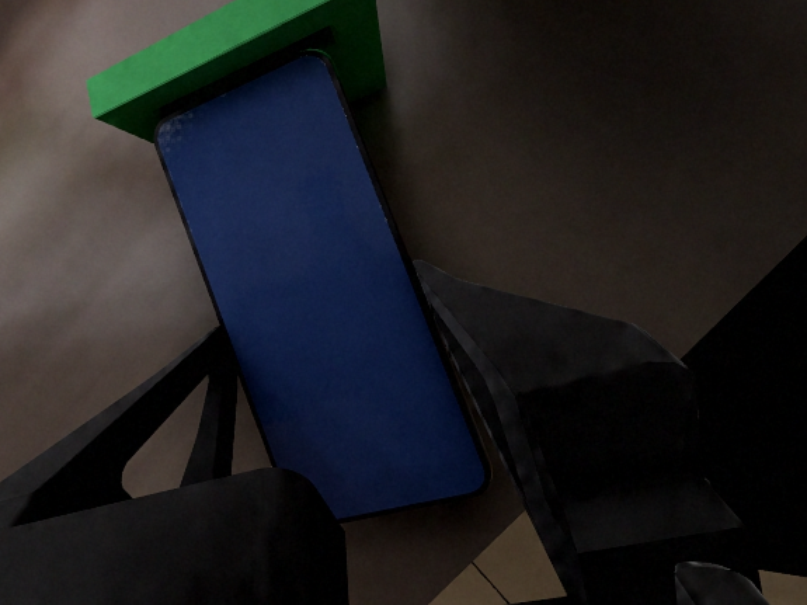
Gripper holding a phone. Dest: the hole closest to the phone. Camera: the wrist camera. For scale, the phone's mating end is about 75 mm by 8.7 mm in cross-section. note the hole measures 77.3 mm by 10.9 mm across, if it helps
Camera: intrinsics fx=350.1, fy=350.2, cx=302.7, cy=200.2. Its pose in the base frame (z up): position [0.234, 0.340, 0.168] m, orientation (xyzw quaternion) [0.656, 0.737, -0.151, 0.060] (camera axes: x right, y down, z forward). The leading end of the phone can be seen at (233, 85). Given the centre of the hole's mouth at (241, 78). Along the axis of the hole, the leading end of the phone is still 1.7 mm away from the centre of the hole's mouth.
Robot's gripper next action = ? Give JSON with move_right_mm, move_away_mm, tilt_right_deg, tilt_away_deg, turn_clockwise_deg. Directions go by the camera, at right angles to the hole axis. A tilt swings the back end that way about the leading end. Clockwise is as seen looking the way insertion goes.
{"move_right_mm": 3.7, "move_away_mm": -0.6, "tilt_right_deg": -4, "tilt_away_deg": -11, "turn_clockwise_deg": -2}
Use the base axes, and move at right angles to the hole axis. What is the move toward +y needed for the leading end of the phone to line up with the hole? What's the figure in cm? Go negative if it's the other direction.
0.34
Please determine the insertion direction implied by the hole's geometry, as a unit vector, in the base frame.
[-0.90, -0.43, 0.00]
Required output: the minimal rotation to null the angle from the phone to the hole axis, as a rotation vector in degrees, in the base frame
[5, -10, -1]
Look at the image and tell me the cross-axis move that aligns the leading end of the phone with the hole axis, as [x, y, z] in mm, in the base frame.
[-1.6, 3.4, -0.6]
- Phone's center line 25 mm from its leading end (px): (256, 147)
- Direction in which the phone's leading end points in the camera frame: [-0.35, -0.93, 0.04]
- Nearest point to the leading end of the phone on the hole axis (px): (243, 82)
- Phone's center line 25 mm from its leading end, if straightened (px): (250, 145)
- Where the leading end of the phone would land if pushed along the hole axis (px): (232, 81)
